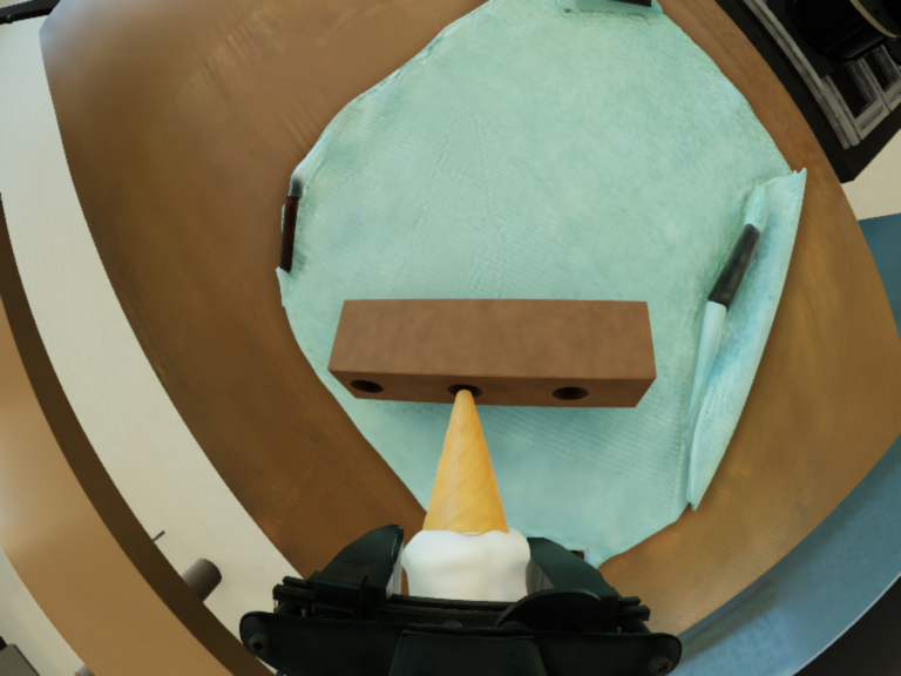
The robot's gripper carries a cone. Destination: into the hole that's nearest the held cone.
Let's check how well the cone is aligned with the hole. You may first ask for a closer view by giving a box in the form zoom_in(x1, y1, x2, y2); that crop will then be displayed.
zoom_in(370, 330, 550, 510)
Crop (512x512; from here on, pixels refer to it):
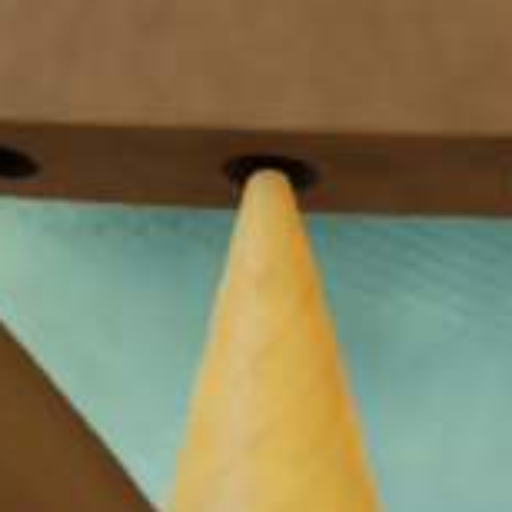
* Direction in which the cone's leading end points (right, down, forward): [0.00, -0.86, 0.51]
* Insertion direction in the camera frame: [0.10, -0.88, 0.46]
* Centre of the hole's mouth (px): [270, 173]
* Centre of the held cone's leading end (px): [268, 171]
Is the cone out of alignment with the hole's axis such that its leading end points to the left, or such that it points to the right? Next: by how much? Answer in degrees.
6 degrees left
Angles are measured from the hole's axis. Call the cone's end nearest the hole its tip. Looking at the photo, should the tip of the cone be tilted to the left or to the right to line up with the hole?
To the right.
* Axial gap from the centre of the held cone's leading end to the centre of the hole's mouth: 3 mm
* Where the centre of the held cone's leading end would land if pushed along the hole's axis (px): [270, 153]
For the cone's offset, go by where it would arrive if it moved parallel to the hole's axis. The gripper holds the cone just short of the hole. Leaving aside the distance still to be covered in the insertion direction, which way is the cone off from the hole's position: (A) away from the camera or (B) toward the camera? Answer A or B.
B
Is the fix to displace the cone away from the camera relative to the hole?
Yes
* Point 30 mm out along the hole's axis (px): [249, 386]
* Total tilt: 6 degrees
